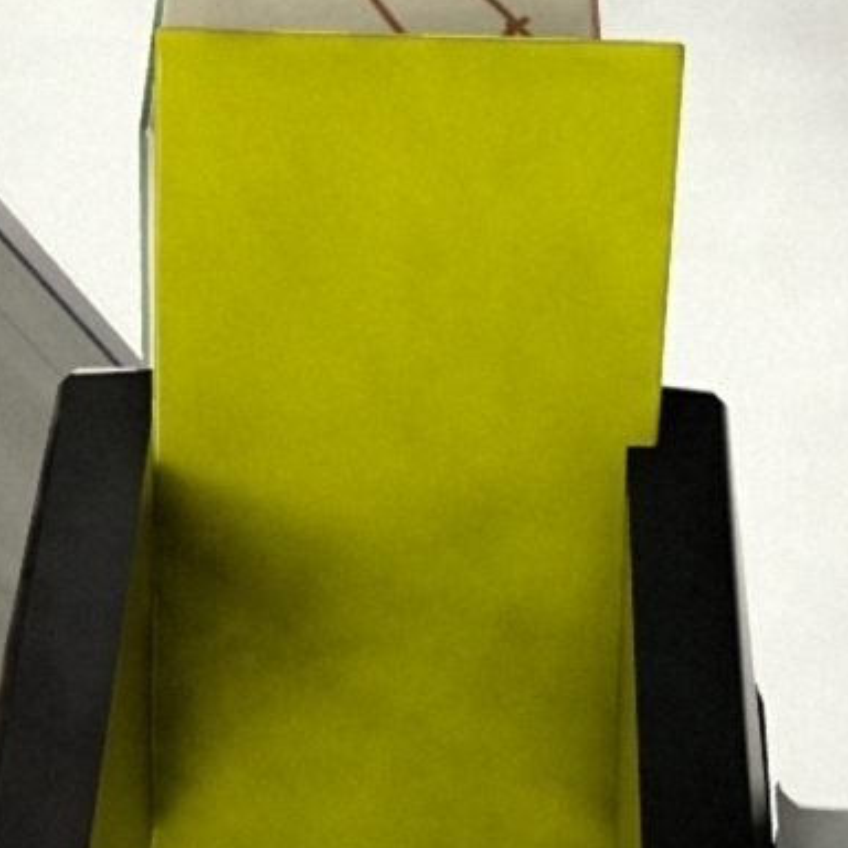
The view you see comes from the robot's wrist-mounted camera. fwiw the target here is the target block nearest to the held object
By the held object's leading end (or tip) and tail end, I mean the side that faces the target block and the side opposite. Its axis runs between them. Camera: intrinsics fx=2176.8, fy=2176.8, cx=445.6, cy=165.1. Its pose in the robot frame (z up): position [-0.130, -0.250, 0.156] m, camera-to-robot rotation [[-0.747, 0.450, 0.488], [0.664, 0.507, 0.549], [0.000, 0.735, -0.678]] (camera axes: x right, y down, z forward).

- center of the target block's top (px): [361, 291]
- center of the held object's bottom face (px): [406, 421]
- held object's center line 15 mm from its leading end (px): [400, 598]
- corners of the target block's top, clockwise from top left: [133, 128], [615, 159], [555, 429], [138, 407]
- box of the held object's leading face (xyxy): [154, 21, 685, 727]
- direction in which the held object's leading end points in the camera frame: [0.01, -0.61, 0.79]
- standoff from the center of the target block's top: 12.6 mm
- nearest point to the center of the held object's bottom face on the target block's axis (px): [356, 439]
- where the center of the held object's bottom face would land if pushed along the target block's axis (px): [409, 271]

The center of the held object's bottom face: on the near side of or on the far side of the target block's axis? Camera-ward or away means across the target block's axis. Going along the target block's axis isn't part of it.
near side

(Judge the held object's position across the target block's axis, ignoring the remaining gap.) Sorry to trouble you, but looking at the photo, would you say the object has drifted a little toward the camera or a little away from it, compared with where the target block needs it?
toward

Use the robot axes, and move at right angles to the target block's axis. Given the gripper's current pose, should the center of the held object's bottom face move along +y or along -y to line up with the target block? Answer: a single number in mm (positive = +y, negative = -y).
-0.7

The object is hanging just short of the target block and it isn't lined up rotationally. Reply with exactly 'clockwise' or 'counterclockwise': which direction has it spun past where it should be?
counterclockwise

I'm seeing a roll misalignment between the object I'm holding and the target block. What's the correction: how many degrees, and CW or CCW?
3° CW

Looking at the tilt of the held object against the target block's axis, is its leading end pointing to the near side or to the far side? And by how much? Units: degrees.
10° to the far side

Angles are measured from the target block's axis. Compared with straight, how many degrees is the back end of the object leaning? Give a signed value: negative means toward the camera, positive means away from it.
-10°

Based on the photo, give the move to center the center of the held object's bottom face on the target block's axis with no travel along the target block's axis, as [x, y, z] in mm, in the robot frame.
[3.9, -0.7, 0.0]

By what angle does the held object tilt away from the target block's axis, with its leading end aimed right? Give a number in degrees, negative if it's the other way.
+1

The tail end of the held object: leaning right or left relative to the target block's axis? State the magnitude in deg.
1° left

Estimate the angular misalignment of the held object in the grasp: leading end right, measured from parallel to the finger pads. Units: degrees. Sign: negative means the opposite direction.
-1

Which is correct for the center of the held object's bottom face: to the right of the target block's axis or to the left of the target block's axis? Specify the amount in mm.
3.3 mm right

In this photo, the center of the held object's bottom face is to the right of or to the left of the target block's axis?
right

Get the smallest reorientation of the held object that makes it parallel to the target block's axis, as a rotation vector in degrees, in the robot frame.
[-8, 6, 0]
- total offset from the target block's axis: 3.9 mm
